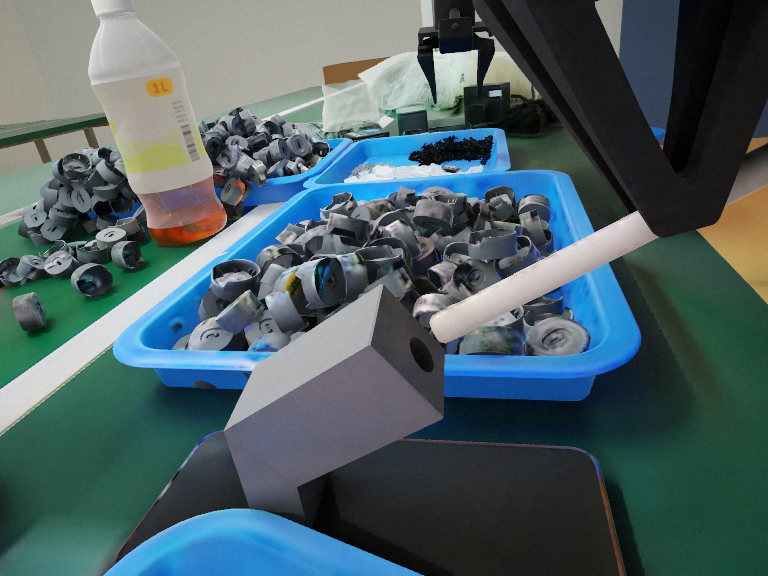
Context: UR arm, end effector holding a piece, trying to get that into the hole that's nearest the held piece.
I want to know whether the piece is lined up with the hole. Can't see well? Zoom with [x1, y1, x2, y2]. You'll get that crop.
[400, 230, 560, 390]
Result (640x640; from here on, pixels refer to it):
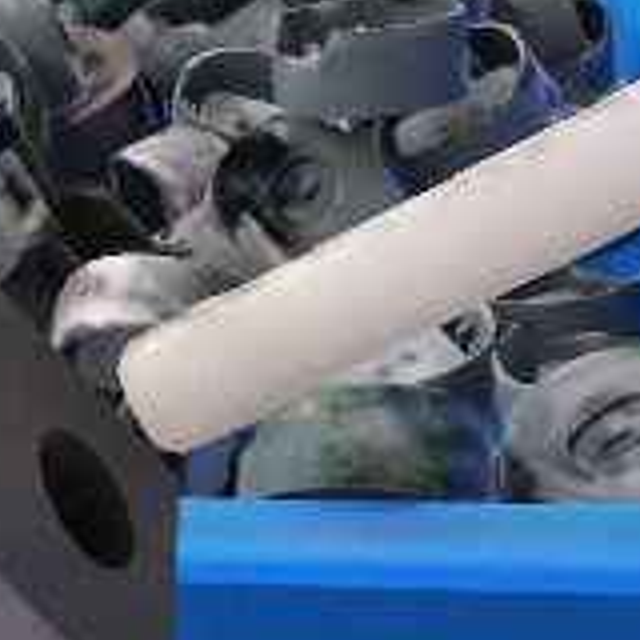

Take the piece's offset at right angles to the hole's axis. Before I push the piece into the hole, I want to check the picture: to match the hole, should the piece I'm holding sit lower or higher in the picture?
lower

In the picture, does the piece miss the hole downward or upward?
It misses upward in the picture.

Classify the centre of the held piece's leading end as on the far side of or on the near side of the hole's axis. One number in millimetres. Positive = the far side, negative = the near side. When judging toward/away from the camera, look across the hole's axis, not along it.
5.3

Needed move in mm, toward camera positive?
5.3 mm

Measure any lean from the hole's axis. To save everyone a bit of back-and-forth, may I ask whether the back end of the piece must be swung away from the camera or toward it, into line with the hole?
Toward

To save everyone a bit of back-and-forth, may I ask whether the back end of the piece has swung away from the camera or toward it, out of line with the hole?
Away

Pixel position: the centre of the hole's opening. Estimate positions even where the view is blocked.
(87, 498)

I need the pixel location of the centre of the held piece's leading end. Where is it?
(140, 405)

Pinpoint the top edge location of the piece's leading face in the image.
(112, 350)

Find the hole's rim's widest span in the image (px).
156 px

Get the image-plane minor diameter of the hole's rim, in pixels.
66 px

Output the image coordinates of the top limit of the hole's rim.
(49, 429)

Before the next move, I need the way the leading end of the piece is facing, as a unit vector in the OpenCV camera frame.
[-0.85, 0.46, 0.23]

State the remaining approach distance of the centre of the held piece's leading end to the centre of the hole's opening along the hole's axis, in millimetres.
4.8 mm

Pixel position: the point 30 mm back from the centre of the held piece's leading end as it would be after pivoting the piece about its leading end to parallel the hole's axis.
(503, 201)

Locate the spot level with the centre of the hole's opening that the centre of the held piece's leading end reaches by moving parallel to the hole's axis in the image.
(87, 435)

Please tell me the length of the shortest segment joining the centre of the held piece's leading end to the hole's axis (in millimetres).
6.6 mm
